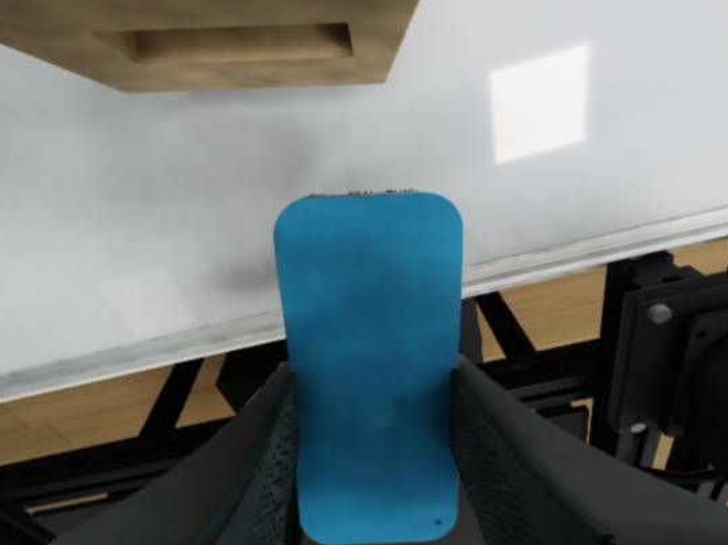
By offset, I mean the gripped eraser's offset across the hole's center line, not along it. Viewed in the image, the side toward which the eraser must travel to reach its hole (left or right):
Left

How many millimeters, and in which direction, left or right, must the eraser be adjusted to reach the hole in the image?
30.0 mm, left

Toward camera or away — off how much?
4.7 mm away from the camera.

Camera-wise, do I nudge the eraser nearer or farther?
nearer

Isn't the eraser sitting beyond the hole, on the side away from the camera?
Yes
